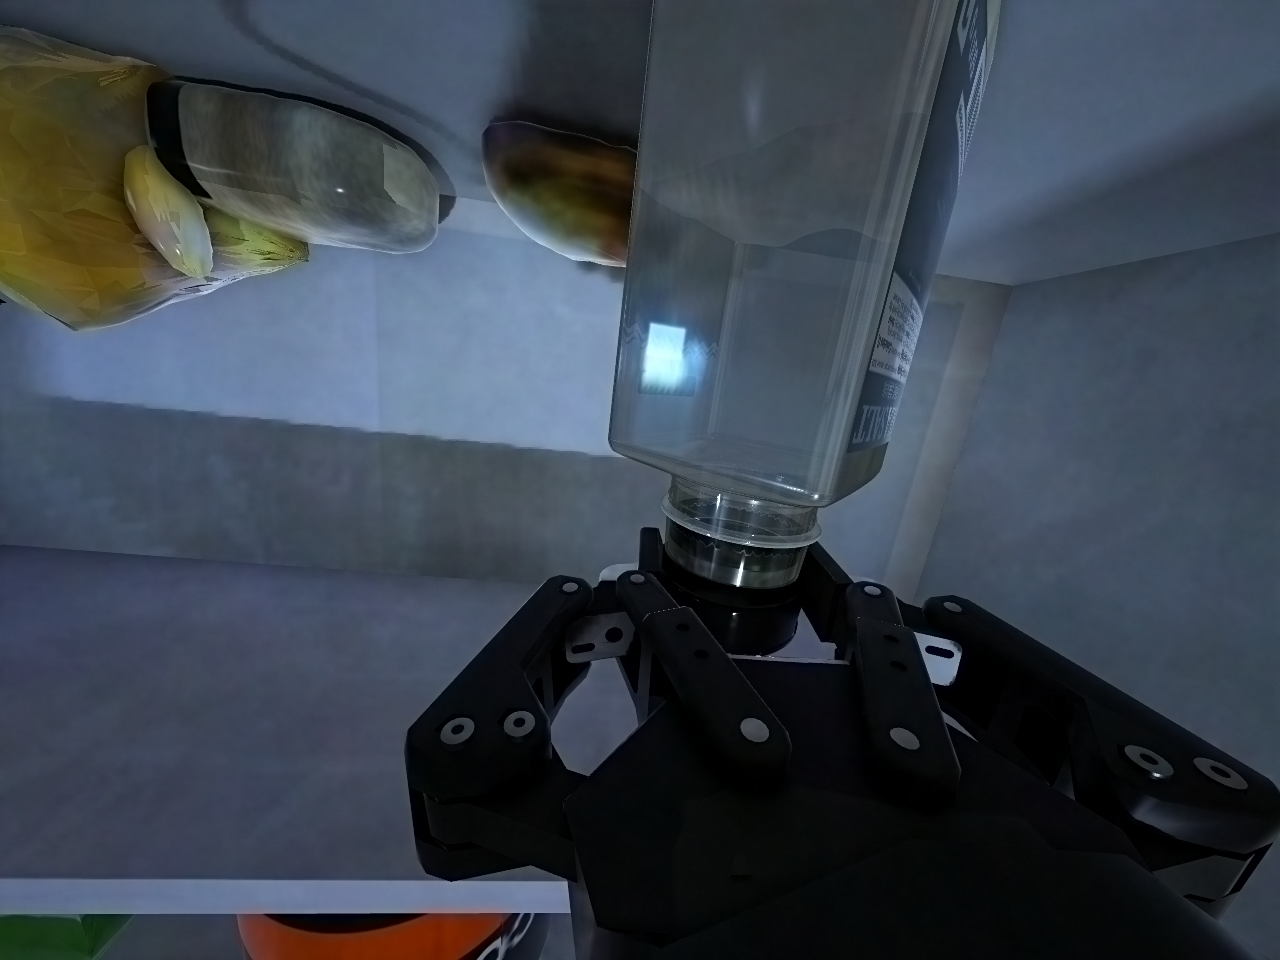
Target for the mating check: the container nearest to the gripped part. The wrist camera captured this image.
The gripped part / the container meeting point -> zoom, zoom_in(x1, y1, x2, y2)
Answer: zoom_in(630, 470, 910, 750)
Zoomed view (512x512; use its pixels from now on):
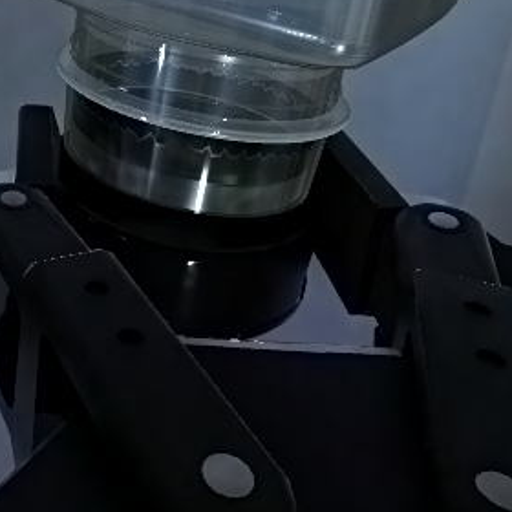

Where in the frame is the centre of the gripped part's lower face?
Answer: (180, 172)

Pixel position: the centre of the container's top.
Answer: (182, 155)

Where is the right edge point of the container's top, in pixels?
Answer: (310, 184)

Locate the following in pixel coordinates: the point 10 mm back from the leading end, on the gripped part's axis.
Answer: (173, 214)

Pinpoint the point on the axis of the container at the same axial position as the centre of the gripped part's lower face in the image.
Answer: (179, 171)

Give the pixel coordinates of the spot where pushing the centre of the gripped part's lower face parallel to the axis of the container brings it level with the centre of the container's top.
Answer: (183, 155)

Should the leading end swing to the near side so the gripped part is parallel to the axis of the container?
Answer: no

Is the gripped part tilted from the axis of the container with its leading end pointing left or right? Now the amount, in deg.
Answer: 1 degree left
